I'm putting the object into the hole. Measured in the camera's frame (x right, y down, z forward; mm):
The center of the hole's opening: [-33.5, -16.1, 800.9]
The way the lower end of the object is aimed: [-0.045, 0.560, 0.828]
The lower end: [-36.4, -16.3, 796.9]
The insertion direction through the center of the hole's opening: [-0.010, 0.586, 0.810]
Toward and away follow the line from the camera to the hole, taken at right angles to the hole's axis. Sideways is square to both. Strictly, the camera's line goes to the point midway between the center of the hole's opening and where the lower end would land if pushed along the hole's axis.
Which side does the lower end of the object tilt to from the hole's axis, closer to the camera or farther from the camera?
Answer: farther
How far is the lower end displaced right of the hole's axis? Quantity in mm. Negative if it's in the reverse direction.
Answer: -3.1
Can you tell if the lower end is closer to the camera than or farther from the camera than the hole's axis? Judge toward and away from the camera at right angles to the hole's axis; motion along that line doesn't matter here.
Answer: closer
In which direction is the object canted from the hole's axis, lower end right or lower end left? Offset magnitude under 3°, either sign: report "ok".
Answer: ok
